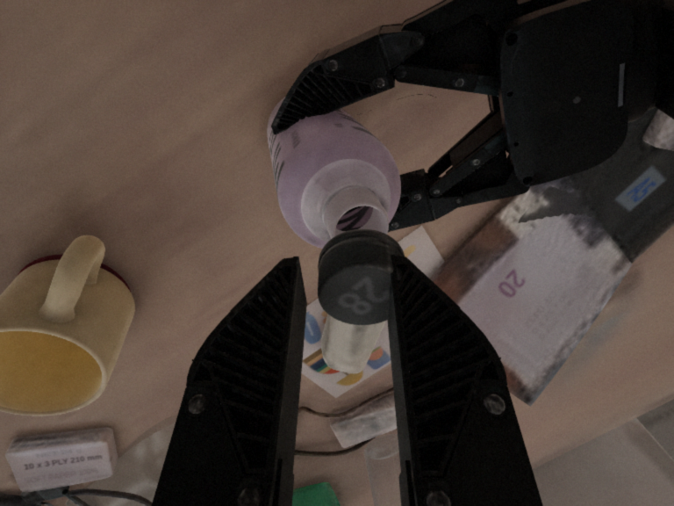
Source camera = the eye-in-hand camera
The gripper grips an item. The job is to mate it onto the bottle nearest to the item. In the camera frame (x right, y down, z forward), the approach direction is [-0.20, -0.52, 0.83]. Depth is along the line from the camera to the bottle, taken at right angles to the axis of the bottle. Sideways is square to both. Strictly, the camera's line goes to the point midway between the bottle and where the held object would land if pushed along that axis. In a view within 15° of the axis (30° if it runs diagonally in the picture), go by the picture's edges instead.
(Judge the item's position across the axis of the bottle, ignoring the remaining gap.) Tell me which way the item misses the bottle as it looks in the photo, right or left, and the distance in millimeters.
Left, 5.5 millimeters
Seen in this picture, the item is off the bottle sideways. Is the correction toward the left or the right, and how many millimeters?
Toward the right, 5.5 mm
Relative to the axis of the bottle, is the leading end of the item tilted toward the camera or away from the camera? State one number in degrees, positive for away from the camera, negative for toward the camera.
-3
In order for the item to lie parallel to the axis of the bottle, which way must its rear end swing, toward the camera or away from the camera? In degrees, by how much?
3° toward
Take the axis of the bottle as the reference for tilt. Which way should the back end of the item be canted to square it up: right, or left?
It should be canted right.
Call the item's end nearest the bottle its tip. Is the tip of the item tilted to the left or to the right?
The tip is tilted to the right.
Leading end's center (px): (361, 262)
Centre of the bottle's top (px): (361, 230)
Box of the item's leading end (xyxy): [318, 228, 404, 291]
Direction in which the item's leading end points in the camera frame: [0.02, -0.65, 0.76]
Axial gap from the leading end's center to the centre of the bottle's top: 22.1 mm
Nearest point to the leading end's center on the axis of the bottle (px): (376, 258)
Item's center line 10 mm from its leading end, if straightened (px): (369, 278)
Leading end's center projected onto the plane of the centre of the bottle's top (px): (347, 233)
